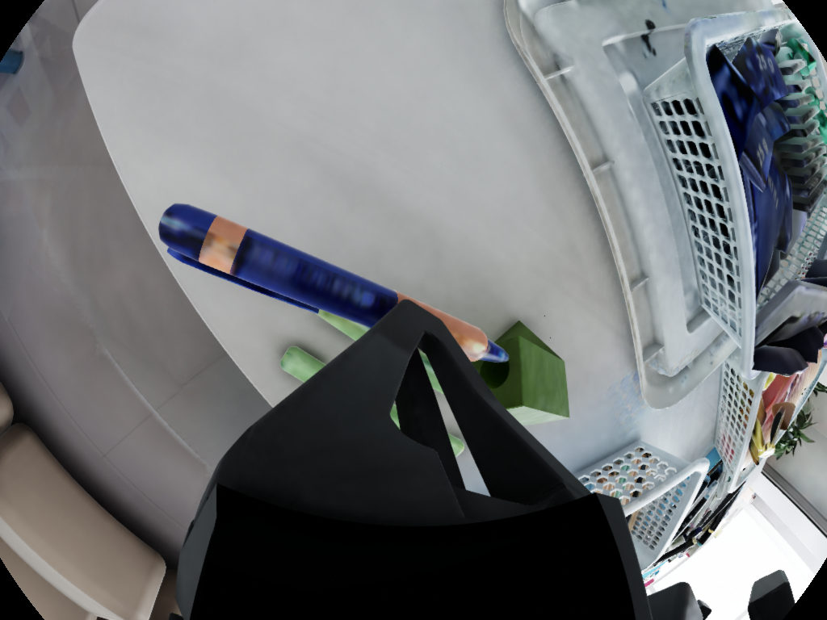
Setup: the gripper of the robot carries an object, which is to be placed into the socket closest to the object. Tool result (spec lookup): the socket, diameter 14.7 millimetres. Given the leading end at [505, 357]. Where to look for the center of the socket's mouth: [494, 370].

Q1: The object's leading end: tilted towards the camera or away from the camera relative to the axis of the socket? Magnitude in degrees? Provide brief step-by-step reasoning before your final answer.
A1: Leading end at [505, 357]
50 mm back along its center line: [396, 315]
If it were straight, that would be at [407, 312]
The difference has a component of 9.1 px away from the camera
At about 1.83 px/mm, that's 9.1 / 1.83 = 5.0 mm
Its back end leans asin(5.0 / 50) = 6° that way, so its leading end points towards the camera
Final answer: 6° towards
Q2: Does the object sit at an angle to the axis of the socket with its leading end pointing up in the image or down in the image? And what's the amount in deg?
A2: 2° up
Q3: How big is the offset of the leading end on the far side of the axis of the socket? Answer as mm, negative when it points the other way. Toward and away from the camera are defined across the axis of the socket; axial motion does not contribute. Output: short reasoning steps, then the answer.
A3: Leading end at [505, 357], socket at [494, 370]
Gap along the axis ≈ 2.8 mm
Pushed straight in, it lands at [509, 359]
Its miss has a component of 10.0 px towards the camera
Scale that way ≈ 1.96 px/mm
Offset = 10.0 / 1.96 = 5.1 mm
Final answer: -5.1
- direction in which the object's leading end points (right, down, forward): [0.81, 0.33, 0.48]
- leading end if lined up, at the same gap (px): [490, 369]
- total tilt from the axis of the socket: 6°
